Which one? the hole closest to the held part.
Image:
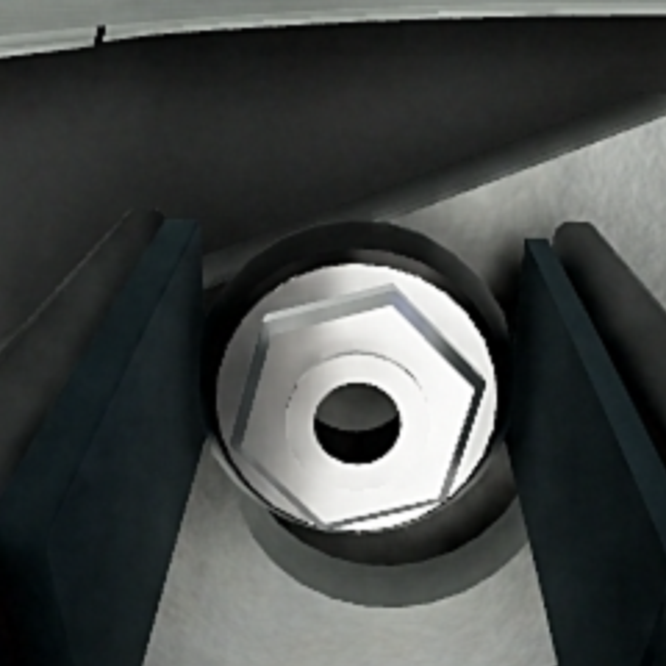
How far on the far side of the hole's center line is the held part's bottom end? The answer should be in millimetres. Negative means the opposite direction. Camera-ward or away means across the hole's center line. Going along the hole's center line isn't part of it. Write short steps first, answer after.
Leading end at [355, 374], hole at [397, 473]
Gap along the axis ≈ 2.0 mm
Pushed straight in, it lands at [354, 367]
Its miss has a component of 111.7 px closer to the camera
Scale that way ≈ 9.21 px/mm
Offset = 111.7 / 9.21 = 12.1 mm
Answer: -12.1
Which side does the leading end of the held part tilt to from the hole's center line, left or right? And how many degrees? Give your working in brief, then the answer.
Leading end at [355, 374]
10 mm back along its center line: [356, 405]
If it were straight, that would be at [359, 412]
The difference has a component of 1.3 px left
At about 11.89 px/mm, that's 1.3 / 11.89 = 0.1 mm
Its back end leans asin(0.1 / 10) = 1° that way, so its leading end points right
Answer: Right, 1°
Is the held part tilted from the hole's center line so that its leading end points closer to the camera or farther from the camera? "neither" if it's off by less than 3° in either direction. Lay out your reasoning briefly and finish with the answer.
If it were straight, the held part would be seen about 19° from end-on
It's seen about 15° from end-on
Its back end leans 19 - 15 = 4° closer to the camera, so its leading end points farther from the camera
Answer: Farther
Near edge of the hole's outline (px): [375, 318]
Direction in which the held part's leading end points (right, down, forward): [0.00, -0.07, 1.00]
